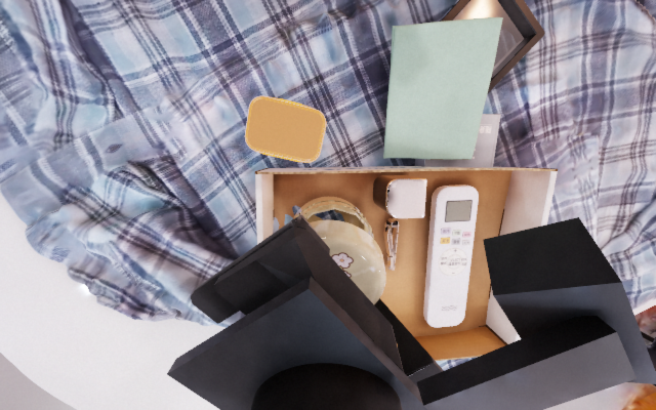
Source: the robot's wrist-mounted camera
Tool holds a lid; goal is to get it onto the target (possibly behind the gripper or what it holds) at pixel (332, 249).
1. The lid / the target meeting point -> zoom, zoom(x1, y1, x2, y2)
zoom(260, 170, 470, 380)
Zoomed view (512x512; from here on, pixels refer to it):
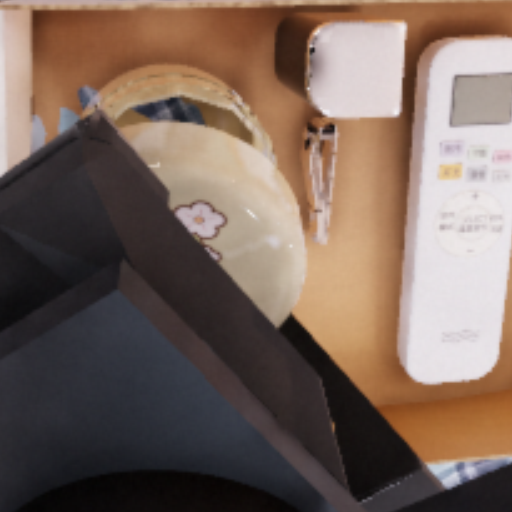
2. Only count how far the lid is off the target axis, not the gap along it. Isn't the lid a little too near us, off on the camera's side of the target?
No
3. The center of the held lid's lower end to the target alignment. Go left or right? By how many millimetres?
3.7 mm right
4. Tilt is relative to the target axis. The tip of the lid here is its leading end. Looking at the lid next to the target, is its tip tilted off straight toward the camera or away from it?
Its tip is tilted off toward the camera.
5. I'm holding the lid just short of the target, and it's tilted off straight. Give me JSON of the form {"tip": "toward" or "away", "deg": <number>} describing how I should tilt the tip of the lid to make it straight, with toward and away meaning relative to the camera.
{"tip": "away", "deg": 12}
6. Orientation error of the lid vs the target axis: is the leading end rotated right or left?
right
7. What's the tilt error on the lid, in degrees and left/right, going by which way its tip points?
14° right
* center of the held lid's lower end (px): (173, 229)
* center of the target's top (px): (176, 193)
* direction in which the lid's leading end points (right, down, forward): [0.10, -0.45, 0.89]
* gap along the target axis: 18.9 mm
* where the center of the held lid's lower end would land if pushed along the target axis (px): (167, 203)
